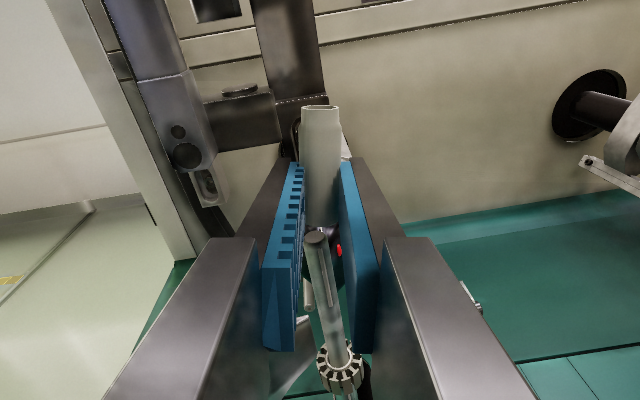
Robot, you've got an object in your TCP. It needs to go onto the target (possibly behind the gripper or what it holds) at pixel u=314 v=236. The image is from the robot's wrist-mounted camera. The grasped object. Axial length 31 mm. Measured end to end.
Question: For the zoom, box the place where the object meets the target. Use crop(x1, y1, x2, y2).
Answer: crop(240, 100, 410, 270)
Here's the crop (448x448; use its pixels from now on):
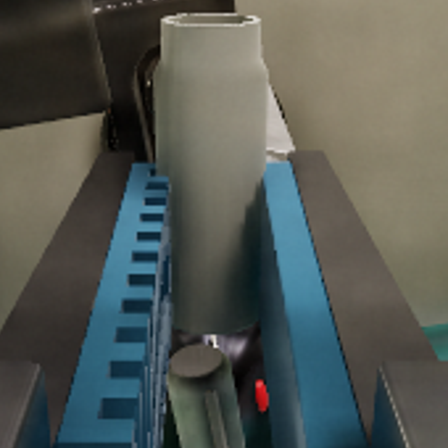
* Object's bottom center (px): [211, 313]
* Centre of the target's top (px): [195, 359]
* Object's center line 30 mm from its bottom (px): [210, 25]
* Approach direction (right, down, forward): [0.15, 0.85, 0.50]
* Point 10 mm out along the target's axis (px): [180, 283]
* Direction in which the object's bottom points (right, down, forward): [0.00, 0.92, 0.39]

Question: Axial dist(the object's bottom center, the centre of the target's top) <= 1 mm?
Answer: No
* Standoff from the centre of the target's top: 5.6 mm
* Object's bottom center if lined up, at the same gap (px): [187, 318]
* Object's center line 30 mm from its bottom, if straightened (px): [160, 37]
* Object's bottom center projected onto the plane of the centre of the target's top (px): [219, 354]

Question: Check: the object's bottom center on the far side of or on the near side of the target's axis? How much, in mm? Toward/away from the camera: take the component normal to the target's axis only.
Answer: 0.0 mm

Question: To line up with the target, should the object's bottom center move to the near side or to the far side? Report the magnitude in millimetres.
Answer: 0.0 mm

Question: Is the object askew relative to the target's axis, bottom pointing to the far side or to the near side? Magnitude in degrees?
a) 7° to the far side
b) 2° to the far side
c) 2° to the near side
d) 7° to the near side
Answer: d

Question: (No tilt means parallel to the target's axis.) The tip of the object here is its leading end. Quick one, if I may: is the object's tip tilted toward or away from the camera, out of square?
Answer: Toward
